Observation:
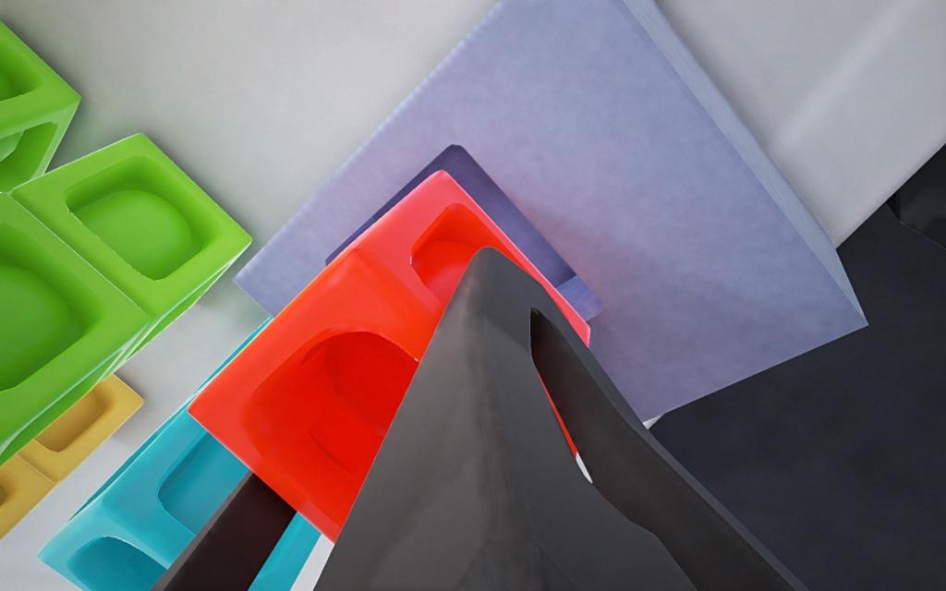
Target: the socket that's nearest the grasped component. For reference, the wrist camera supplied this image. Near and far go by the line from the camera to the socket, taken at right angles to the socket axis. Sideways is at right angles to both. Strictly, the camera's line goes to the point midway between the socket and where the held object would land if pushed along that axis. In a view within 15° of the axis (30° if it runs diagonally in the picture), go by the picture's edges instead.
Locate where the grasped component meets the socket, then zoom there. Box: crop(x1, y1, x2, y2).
crop(220, 51, 760, 591)
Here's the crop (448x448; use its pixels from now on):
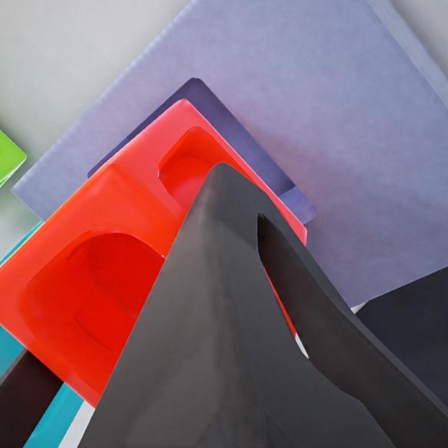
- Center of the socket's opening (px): [196, 193]
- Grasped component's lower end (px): [186, 216]
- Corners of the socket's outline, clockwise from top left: [84, 175], [195, 73], [321, 214], [196, 285]
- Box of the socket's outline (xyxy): [84, 73, 321, 285]
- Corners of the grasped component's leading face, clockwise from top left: [73, 203], [185, 94], [310, 230], [187, 315]
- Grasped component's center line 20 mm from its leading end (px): [162, 256]
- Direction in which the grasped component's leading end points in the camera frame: [0.22, -0.42, 0.88]
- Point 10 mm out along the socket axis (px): [184, 214]
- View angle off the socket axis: 36 deg
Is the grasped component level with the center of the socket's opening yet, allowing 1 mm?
No
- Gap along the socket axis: 7.1 mm
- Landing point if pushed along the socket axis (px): [194, 201]
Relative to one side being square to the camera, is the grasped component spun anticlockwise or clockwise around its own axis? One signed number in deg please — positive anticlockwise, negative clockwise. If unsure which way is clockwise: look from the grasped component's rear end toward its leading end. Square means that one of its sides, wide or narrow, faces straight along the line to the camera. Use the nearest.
-17
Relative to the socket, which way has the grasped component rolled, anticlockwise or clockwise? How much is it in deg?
Anticlockwise, 2 deg
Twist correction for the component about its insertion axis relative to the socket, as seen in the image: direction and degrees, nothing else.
clockwise 2°
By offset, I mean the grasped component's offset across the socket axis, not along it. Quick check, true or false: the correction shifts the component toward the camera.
True
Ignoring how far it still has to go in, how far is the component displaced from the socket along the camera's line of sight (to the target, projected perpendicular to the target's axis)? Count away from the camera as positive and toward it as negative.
+2.4 mm
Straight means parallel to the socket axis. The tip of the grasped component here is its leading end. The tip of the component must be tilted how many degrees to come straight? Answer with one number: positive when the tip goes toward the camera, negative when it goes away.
+8°
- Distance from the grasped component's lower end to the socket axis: 2.4 mm
